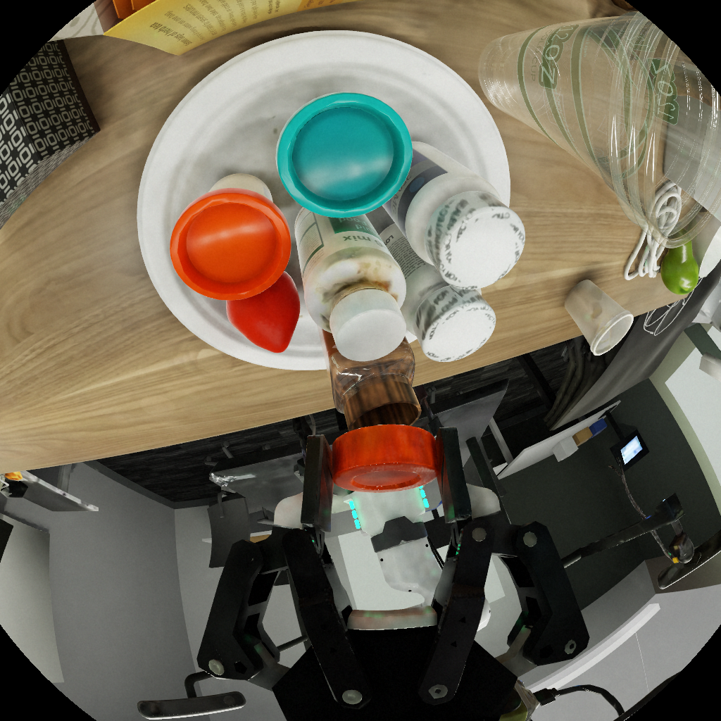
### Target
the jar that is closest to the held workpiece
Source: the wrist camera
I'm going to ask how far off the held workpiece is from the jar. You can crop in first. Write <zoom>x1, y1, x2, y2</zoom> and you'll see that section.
<zoom>260, 350, 470, 560</zoom>
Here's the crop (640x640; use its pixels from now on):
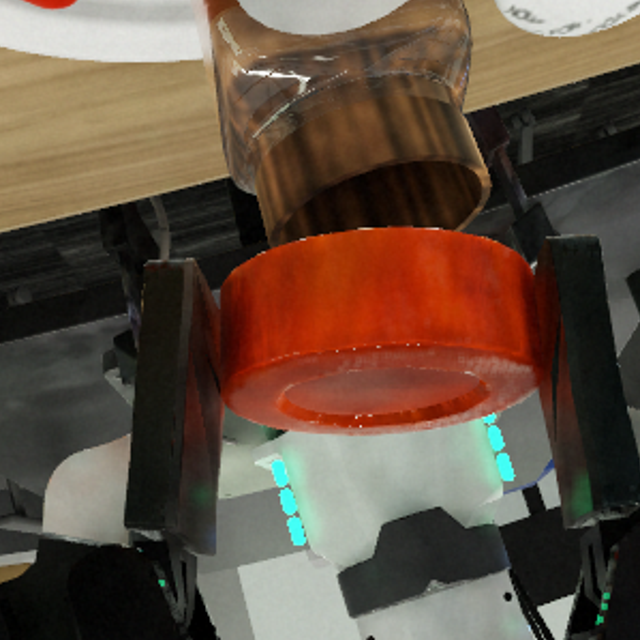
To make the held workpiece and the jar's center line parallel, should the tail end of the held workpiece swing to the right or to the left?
right
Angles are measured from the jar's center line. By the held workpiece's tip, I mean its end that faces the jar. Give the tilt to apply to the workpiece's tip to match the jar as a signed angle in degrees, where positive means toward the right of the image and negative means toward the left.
-13.0°
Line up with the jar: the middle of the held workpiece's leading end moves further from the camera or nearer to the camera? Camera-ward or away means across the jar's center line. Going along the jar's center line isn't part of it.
further
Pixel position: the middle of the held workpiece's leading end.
(377, 295)
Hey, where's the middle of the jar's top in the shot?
(382, 221)
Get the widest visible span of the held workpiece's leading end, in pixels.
314 px
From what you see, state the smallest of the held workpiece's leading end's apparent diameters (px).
119 px
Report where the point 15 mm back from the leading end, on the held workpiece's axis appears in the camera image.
(383, 397)
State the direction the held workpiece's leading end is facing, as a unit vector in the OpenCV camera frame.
[-0.02, -0.78, 0.62]
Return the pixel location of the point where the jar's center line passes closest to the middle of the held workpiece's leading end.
(413, 313)
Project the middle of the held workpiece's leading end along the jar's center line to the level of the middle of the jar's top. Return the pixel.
(345, 196)
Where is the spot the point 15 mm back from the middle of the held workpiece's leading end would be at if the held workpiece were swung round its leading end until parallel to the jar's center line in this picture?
(408, 393)
